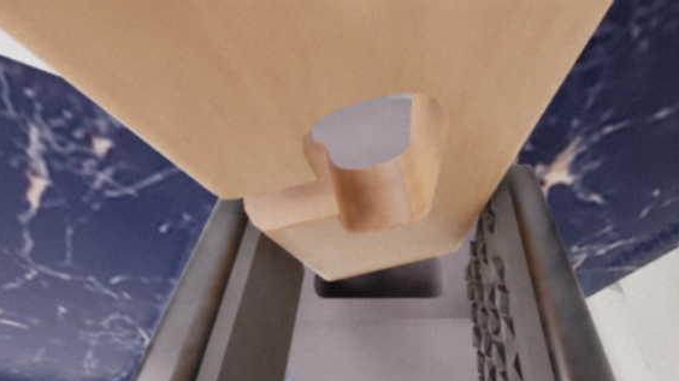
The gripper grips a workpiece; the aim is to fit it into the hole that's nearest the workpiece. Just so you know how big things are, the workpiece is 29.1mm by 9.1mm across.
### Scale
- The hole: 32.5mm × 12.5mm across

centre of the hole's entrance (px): [379, 276]
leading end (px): [387, 245]
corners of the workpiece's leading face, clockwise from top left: [311, 240], [452, 207], [465, 250], [319, 284]
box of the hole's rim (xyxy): [313, 256, 446, 298]
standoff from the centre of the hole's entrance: 22 mm
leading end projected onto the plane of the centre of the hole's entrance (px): [388, 303]
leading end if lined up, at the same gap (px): [377, 216]
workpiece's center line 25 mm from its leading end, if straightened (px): [385, 143]
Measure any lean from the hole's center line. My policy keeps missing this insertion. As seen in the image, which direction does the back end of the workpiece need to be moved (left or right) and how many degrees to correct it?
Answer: Right, 2 degrees
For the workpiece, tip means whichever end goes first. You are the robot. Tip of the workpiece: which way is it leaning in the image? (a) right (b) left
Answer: a
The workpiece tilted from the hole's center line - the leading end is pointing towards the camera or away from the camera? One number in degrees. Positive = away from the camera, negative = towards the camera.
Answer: 26
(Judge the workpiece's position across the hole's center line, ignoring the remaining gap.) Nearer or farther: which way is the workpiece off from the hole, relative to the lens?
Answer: Nearer
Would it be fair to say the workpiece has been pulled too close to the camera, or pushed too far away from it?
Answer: pulled
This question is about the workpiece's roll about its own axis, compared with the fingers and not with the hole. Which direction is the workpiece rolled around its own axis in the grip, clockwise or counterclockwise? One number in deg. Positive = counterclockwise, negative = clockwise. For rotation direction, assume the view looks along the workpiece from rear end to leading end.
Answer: 14
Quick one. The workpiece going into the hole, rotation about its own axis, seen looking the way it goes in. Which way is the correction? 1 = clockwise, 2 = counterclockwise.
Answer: 1
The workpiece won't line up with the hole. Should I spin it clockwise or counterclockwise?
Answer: Spin it 13° clockwise.
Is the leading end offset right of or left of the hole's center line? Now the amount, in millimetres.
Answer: 2 mm right
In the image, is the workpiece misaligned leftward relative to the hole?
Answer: No
